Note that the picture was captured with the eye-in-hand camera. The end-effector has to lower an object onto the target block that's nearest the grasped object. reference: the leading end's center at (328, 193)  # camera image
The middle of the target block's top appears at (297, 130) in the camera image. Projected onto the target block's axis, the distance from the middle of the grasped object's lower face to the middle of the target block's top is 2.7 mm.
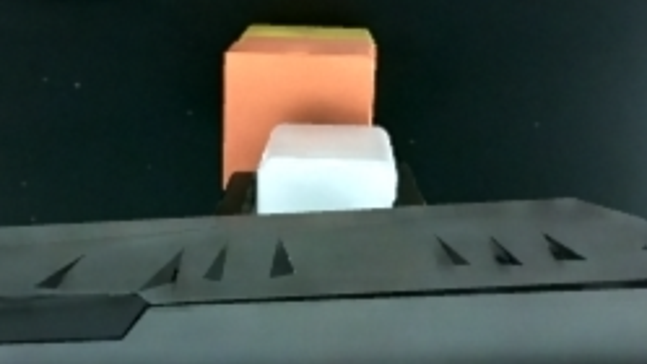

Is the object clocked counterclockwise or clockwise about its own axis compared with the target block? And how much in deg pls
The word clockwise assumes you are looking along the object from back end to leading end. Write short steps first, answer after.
Across its leading end, its midline runs from (270, 191) to (386, 195)
Matched to the target block, that would run from (270, 190) to (386, 196)
So it's rolled about 1° counterclockwise
Answer: Counterclockwise, 1°
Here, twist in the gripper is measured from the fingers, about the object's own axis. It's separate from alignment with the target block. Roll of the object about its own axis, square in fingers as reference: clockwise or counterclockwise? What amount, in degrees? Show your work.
Across its leading end, its midline runs from (270, 191) to (386, 195)
Square in the fingers, that would run from (270, 196) to (386, 190)
So it's rolled about 5° clockwise
Answer: Clockwise, 5°
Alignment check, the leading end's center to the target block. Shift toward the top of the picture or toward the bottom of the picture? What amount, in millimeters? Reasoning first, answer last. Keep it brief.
Leading end at (328, 193), target block at (297, 130)
Gap along the axis ≈ 2.7 mm
Pushed straight on, it lands at (328, 190)
Its miss has a component of 59.5 px toward the bottom of the picture
Scale that way ≈ 4.24 px/mm
Offset = 59.5 / 4.24 = 14.0 mm
Answer: Up, 14.0 mm
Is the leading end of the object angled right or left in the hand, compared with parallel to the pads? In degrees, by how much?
0°
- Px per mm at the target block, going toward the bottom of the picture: 4.3
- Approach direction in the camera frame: [0.02, -0.28, 0.96]
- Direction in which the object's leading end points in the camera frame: [0.04, -0.28, 0.96]
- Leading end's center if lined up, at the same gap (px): (296, 133)
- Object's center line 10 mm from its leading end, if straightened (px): (328, 206)
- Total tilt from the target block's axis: 1°
